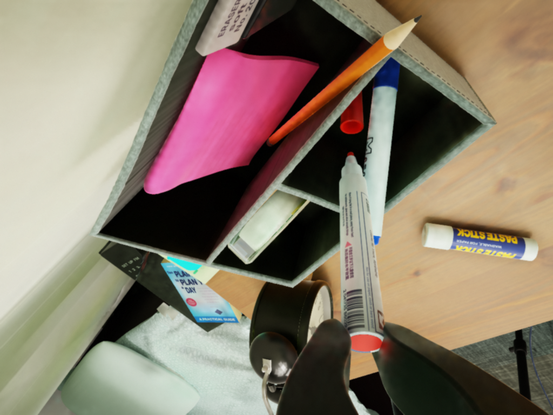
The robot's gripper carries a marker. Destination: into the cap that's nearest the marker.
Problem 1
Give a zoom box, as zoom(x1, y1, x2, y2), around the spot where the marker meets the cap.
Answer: zoom(290, 80, 420, 210)
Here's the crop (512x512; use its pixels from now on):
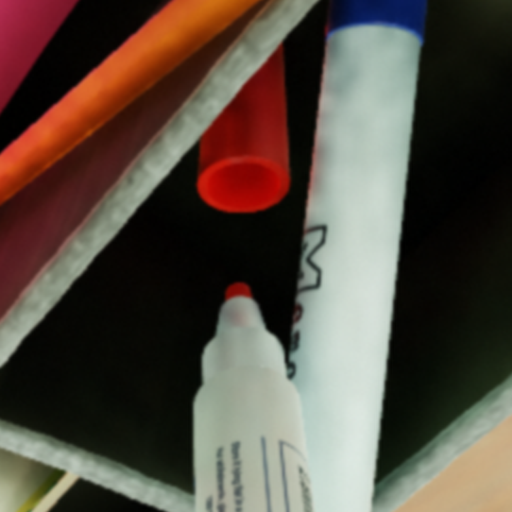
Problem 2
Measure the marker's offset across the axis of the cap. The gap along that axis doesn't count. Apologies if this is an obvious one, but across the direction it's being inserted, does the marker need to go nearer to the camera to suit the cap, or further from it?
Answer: further
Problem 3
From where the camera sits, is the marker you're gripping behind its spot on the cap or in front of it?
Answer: In front
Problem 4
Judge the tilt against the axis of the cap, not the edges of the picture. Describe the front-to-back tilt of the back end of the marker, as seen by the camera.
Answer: Leaning toward the camera
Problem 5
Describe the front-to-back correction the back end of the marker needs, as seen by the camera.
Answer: Leaning away from the camera
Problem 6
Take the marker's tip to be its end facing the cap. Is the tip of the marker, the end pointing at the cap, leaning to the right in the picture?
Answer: No
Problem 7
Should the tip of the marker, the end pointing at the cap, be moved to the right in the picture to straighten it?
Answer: Yes
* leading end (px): (238, 290)
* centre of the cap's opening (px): (243, 185)
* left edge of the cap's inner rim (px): (206, 186)
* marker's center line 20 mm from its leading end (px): (243, 367)
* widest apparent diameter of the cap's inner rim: 74 px
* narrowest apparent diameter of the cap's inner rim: 45 px
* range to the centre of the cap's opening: 24.9 cm
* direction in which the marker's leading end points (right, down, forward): [0.11, -0.68, 0.72]
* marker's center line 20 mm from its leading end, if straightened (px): (236, 400)
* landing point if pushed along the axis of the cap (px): (239, 172)
